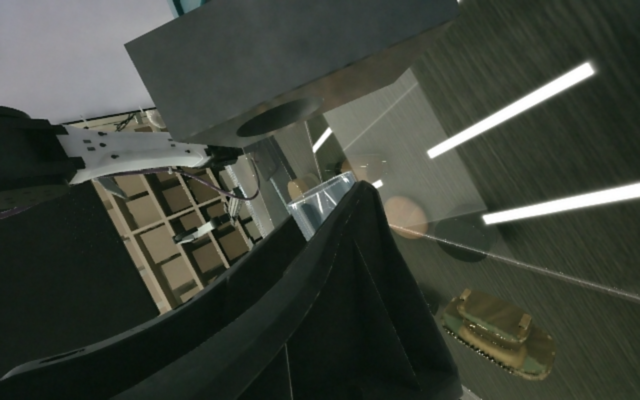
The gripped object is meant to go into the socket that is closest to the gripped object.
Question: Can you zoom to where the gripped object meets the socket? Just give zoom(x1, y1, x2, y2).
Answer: zoom(190, 50, 420, 280)
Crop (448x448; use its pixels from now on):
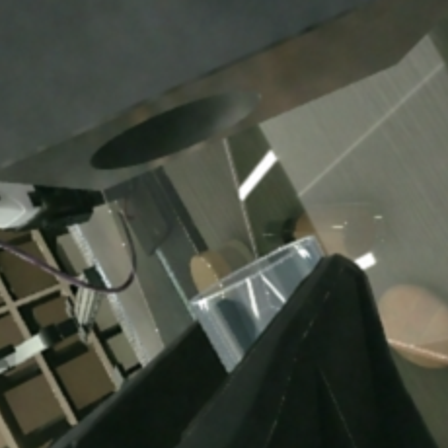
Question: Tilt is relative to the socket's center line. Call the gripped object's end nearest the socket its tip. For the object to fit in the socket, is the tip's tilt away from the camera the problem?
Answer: Yes
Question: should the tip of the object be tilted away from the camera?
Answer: no
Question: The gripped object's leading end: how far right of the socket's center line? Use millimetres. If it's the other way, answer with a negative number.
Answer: +4.2
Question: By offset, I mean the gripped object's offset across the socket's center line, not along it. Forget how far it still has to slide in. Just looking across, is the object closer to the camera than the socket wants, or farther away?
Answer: farther away
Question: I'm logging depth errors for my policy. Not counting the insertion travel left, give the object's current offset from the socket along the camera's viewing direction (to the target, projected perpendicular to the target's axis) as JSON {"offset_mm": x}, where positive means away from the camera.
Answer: {"offset_mm": 10.3}
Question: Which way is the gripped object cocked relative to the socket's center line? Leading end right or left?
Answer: left
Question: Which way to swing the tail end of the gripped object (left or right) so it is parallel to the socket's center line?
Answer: left
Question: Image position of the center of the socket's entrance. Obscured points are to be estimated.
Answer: (177, 134)
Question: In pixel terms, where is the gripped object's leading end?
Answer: (250, 268)
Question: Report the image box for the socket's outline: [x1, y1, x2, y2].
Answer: [90, 90, 260, 169]
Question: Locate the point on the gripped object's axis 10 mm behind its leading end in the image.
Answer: (268, 300)
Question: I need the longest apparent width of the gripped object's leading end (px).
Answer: 143 px
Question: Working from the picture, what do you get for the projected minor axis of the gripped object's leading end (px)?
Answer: 11 px
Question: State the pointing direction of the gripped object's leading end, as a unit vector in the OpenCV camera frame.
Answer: [-0.47, -0.87, -0.13]
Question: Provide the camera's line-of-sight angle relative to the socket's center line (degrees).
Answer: 78.1°
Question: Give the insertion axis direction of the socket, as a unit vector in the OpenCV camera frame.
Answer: [-0.37, -0.91, -0.19]
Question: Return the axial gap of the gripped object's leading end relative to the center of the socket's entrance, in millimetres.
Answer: 36.8 mm
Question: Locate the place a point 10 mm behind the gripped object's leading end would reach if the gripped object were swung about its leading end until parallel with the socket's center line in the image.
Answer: (264, 301)
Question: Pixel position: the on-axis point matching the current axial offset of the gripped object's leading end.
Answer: (237, 279)
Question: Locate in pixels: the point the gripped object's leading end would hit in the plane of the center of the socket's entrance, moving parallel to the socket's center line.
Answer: (197, 135)
